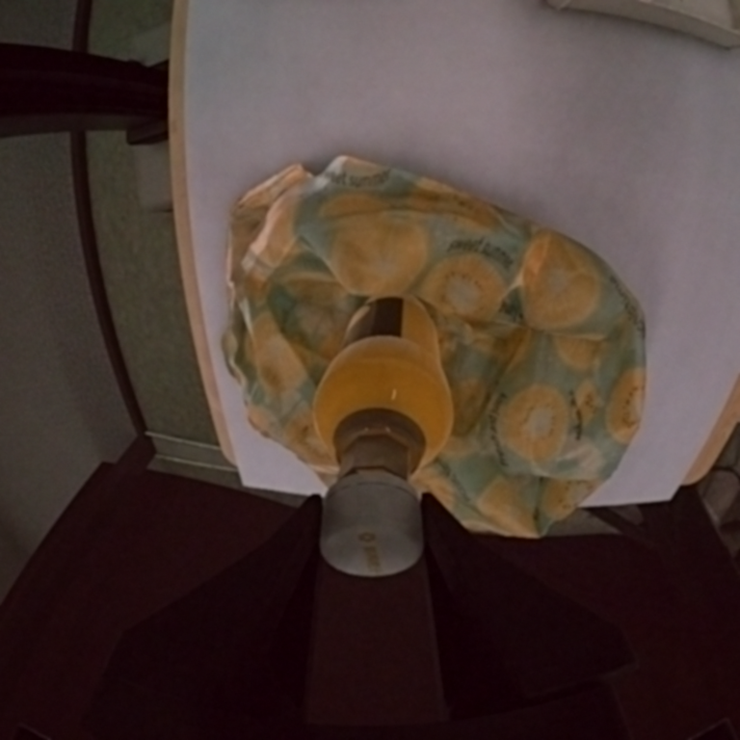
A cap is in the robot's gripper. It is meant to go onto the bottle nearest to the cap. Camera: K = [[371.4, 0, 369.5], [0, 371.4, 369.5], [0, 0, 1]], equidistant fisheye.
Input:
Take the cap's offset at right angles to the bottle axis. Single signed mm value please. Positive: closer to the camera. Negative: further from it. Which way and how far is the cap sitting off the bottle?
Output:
1.7
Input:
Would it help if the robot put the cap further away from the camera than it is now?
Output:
Yes
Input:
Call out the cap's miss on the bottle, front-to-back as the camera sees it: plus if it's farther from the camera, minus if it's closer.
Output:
-1.7 mm
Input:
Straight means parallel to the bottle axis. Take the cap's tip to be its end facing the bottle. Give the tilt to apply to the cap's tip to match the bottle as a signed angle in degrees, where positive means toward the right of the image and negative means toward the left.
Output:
+5°
